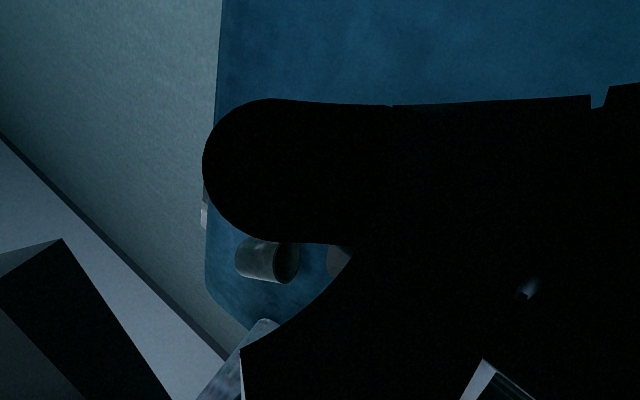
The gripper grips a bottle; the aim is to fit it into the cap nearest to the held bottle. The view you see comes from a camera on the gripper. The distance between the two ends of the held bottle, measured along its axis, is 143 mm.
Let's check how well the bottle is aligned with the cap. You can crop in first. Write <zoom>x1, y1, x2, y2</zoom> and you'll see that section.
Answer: <zoom>230, 190, 350, 310</zoom>
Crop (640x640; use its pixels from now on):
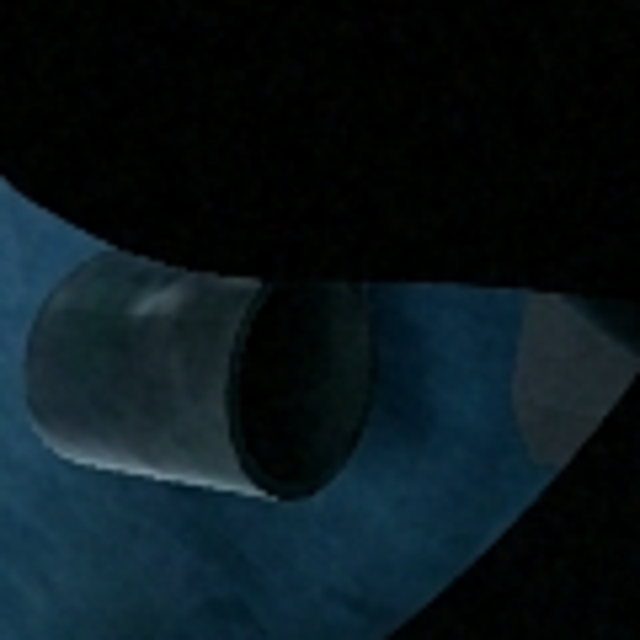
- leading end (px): (564, 350)
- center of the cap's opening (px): (309, 373)
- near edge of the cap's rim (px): (239, 368)
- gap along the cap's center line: 32.0 mm
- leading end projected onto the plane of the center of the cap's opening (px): (315, 331)
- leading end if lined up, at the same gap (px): (560, 399)

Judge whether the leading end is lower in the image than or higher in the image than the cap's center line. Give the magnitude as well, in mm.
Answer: 4.7 mm higher

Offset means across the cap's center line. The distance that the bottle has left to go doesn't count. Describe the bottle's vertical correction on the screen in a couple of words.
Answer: Move it down

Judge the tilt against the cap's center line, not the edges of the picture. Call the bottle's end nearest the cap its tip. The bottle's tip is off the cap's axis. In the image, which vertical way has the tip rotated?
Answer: Up

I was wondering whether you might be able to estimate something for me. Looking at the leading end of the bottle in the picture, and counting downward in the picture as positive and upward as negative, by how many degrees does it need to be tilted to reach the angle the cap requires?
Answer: +7°

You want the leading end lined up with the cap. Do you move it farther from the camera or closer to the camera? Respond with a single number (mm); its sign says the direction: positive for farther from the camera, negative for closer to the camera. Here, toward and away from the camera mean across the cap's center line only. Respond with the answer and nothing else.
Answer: -0.2
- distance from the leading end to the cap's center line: 4.7 mm
